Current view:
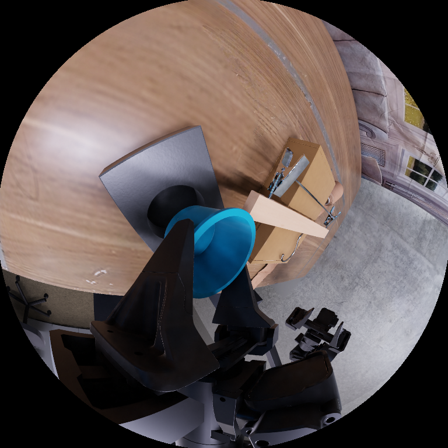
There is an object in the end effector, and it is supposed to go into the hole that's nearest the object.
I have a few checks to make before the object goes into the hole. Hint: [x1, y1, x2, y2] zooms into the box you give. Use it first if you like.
[110, 170, 240, 300]
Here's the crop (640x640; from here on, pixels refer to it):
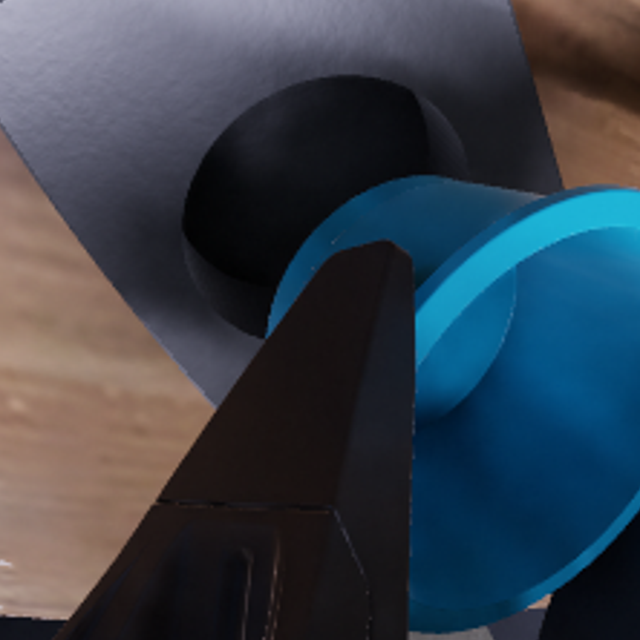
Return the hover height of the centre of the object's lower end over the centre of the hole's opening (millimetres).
30.9 mm
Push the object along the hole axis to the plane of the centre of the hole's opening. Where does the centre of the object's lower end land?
(350, 237)
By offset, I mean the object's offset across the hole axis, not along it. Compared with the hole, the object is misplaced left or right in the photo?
Right
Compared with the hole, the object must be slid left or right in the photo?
Left
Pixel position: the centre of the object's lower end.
(401, 318)
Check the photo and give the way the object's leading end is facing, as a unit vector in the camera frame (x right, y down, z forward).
[-0.68, -0.36, 0.64]
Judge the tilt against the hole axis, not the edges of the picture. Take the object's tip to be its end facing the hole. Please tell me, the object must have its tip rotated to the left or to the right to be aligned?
To the right.
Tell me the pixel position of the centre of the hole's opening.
(333, 221)
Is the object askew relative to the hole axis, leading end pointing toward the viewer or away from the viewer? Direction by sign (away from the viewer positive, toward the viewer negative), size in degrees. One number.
+1
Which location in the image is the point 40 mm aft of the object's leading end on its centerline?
(549, 428)
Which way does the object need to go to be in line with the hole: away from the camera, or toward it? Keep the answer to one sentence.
It needs to go toward the camera.
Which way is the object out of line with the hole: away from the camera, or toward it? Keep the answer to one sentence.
It is out of line away from the camera.
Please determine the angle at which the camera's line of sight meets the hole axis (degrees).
33°
